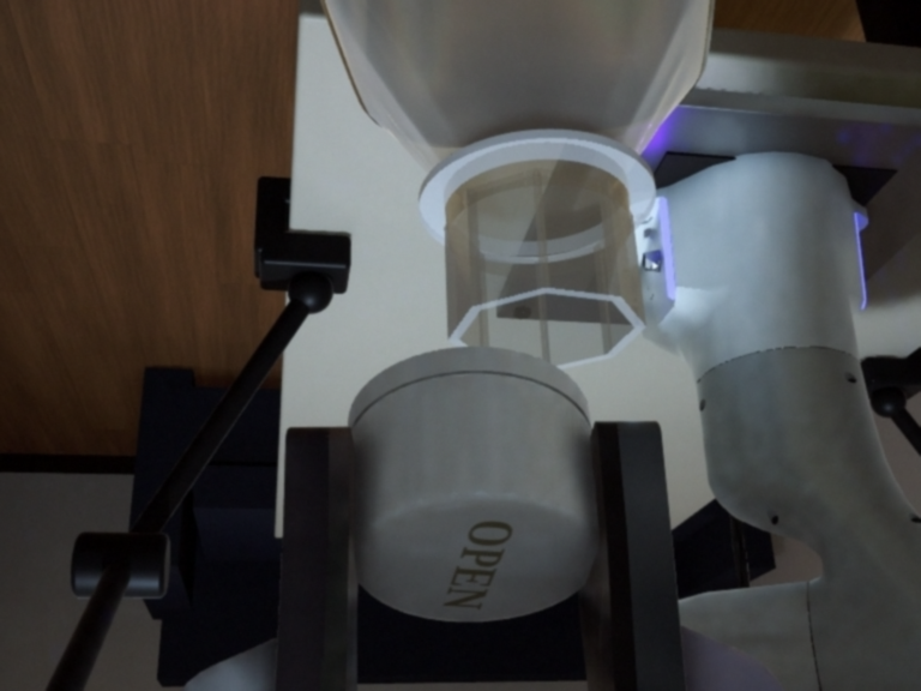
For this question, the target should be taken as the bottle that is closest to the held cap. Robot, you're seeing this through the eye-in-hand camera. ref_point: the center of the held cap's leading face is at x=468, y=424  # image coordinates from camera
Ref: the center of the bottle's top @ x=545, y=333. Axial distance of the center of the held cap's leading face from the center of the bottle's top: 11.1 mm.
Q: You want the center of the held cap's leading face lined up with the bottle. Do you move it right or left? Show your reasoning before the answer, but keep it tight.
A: Leading end at x=468, y=424, bottle at x=545, y=333
Gap along the axis ≈ 11.1 mm
Pushed straight on, it lands at x=465, y=346
Its miss has a component of 81.0 px left
Scale that way ≈ 7.55 px/mm
Offset = 81.0 / 7.55 = 10.7 mm
So: right
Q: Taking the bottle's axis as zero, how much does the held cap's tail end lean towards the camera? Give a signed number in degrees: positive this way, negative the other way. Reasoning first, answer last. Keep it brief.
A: If it were straight, the held cap would be seen about 70° from end-on
It's seen about 52° from end-on
Its tail end leans 70 - 52 = 18° towards the camera, so its leading end points away from the camera
So: 18
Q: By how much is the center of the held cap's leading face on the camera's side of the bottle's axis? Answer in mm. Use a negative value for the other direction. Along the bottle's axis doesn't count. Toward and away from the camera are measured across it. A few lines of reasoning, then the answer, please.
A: Leading end at x=468, y=424, bottle at x=545, y=333
Gap along the axis ≈ 11.1 mm
Pushed straight on, it lands at x=465, y=346
Its miss has a component of 8.3 px away from the camera
Scale that way ≈ 3.18 px/mm
Offset = 8.3 / 3.18 = 2.6 mm
So: -2.6
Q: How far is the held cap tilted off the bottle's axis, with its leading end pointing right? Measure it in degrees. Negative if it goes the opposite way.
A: -1
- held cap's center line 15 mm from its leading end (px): x=473, y=523
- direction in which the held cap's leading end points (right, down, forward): [-0.04, -0.74, 0.67]
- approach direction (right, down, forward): [-0.03, -0.91, 0.42]
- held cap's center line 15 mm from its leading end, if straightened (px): x=473, y=538
